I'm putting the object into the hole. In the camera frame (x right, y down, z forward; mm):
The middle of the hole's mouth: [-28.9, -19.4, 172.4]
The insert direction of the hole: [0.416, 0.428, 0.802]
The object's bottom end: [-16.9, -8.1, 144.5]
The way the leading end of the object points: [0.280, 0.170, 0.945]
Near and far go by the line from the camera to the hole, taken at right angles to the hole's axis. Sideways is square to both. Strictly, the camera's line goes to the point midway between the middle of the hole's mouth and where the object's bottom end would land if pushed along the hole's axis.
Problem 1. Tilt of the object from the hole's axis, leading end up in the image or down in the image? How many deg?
Up, 6°
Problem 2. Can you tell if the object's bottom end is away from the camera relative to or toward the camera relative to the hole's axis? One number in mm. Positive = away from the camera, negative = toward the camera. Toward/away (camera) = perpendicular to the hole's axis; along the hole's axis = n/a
-30
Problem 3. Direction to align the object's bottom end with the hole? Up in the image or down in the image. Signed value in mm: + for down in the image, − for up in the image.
-1
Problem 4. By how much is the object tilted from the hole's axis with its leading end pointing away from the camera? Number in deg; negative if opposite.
18
